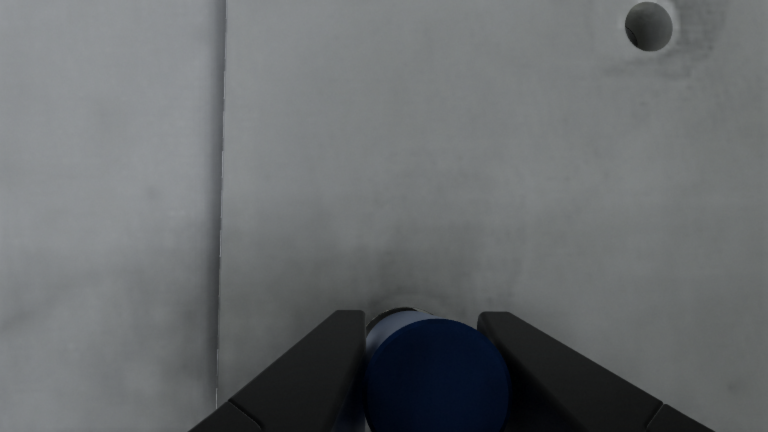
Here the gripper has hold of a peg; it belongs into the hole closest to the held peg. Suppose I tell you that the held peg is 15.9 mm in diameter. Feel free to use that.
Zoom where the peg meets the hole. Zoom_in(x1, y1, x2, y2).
zoom_in(260, 112, 580, 432)
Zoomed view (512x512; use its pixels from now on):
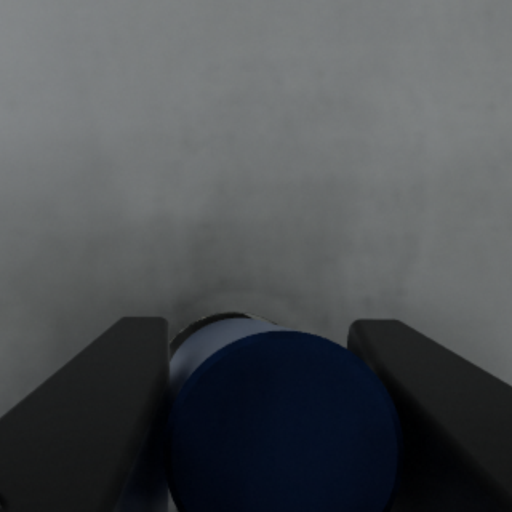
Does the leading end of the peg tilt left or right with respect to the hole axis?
Right
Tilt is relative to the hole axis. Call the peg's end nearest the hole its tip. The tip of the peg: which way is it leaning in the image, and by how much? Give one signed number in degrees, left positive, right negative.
-7.1°
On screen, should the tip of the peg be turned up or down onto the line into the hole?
up
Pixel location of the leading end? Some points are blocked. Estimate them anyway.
[239, 395]
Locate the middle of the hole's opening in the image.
[233, 395]
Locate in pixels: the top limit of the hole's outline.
[233, 312]
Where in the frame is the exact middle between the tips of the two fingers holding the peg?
[239, 378]
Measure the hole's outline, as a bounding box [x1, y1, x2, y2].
[151, 312, 313, 479]
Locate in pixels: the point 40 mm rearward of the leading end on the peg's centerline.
[272, 437]
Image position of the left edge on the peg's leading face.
[162, 396]
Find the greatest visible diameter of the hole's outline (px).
167 px
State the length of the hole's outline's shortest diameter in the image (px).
161 px
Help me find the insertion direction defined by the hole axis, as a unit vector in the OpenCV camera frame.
[-0.15, 0.06, 0.99]
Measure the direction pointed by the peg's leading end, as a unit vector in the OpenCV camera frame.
[-0.03, 0.10, 0.99]
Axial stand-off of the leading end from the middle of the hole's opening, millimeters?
Hard to tell when looking along the axis: probably 0 to 12 mm. A side view would help.
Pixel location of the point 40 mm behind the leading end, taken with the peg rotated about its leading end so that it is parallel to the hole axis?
[340, 458]
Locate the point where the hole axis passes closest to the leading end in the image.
[236, 397]
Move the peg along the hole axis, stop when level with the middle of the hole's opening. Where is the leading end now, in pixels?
[236, 393]
